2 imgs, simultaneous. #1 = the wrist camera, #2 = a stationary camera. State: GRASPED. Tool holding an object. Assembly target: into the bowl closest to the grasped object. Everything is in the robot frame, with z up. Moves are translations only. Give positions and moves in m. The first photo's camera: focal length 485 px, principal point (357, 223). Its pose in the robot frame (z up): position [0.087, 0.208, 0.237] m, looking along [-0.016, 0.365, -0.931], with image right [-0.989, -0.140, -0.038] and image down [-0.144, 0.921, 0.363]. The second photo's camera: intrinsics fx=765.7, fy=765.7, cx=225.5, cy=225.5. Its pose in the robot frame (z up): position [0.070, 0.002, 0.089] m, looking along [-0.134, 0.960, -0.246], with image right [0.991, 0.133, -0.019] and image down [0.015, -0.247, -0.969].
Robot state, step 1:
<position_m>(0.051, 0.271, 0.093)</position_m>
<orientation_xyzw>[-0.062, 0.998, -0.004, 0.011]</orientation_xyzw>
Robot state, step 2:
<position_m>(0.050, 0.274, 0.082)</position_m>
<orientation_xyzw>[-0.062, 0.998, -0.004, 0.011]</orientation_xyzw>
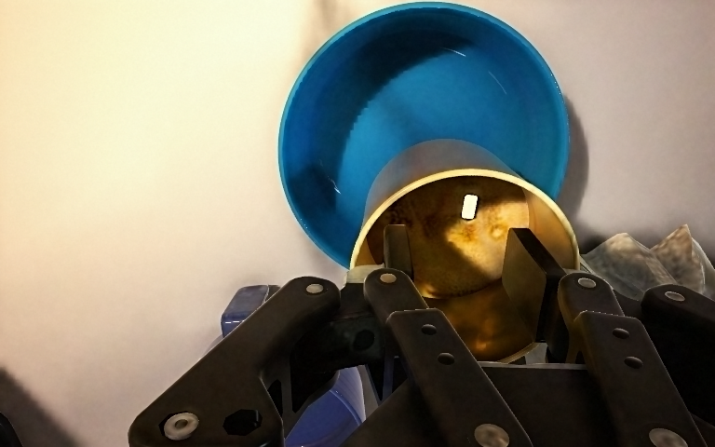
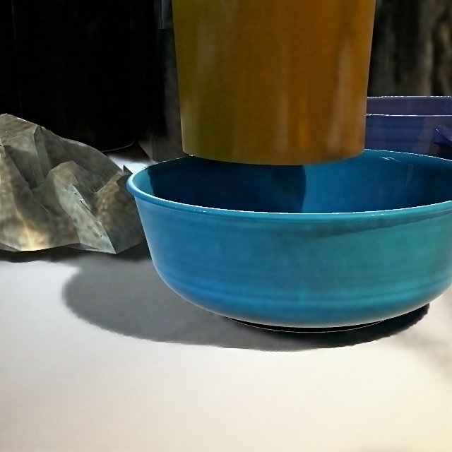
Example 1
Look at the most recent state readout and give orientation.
[-0.062, 0.998, -0.004, 0.011]
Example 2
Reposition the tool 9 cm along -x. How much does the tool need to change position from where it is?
(-0.090, 0.000, 0.000)
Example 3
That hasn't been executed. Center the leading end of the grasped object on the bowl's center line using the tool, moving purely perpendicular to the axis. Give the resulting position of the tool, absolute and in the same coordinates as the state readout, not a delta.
(0.062, 0.253, 0.082)
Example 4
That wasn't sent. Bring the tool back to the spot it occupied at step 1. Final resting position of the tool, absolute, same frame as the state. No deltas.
(0.051, 0.271, 0.093)
